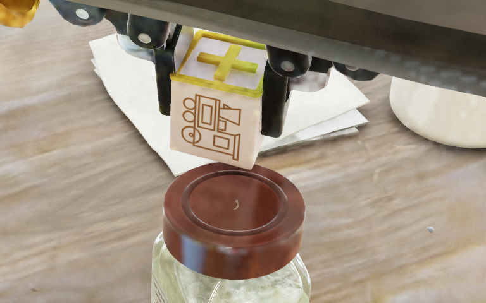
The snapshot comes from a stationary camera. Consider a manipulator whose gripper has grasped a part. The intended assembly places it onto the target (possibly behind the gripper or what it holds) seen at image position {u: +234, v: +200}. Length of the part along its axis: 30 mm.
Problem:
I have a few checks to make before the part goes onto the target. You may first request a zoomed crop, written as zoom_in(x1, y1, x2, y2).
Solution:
zoom_in(70, 23, 350, 303)
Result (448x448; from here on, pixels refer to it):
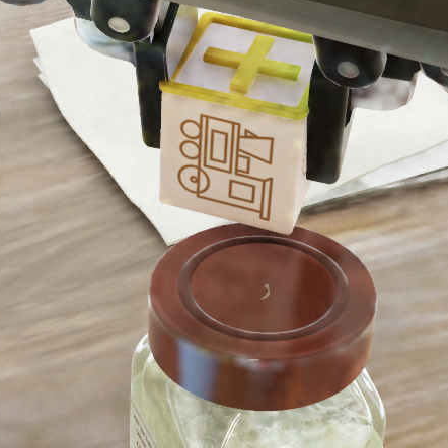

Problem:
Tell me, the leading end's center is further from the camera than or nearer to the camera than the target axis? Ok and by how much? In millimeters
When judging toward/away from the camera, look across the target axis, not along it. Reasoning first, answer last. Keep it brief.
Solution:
Leading end at [242, 178], target at [263, 283]
Gap along the axis ≈ 4.7 mm
Pushed straight on, it lands at [241, 197]
Its miss has a component of 84.7 px further from the camera
Scale that way ≈ 2.85 px/mm
Offset = 84.7 / 2.85 = 29.7 mm
Answer: further, 29.7 mm

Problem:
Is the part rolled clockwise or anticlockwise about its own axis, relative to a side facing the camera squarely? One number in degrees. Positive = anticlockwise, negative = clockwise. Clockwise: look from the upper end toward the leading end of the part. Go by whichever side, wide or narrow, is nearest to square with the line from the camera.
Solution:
-12

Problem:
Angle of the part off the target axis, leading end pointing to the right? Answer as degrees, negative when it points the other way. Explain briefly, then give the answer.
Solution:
Leading end at [242, 178]
30 mm back along its center line: [253, 60]
If it were straight, that would be at [250, 52]
The difference has a component of 3.9 px to the right
At about 5.08 px/mm, that's 3.9 / 5.08 = 0.8 mm
Its upper end leans asin(0.8 / 30) = 2° that way, so its leading end points to the left
Answer: -2

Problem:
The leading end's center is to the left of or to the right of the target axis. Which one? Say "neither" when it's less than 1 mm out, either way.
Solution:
left

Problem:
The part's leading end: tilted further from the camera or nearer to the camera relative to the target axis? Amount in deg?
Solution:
further, 5 deg

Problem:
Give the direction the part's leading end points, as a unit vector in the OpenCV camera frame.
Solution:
[-0.09, 0.77, 0.64]
